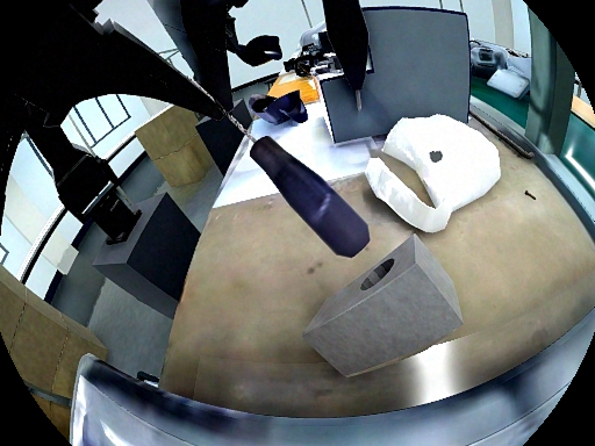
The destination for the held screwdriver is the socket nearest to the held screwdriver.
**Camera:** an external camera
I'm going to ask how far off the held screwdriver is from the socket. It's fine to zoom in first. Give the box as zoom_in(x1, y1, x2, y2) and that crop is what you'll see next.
zoom_in(210, 160, 420, 370)
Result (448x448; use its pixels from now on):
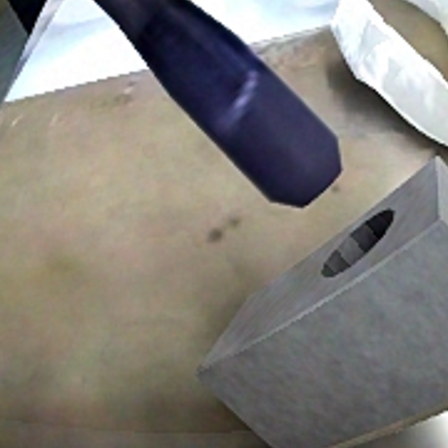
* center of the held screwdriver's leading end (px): [321, 189]
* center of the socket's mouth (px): [357, 243]
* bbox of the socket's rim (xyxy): [320, 209, 394, 277]
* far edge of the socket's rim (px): [349, 234]
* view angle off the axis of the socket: 74.4°
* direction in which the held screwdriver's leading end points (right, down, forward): [0.67, 0.72, -0.18]
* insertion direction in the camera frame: [0.67, 0.72, -0.15]
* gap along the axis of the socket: 11.1 mm
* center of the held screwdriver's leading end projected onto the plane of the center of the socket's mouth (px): [364, 236]
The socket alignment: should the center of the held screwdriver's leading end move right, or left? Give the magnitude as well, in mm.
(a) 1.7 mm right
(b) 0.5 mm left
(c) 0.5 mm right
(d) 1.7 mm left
d
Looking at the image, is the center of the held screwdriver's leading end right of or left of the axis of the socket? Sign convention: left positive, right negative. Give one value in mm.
-1.7
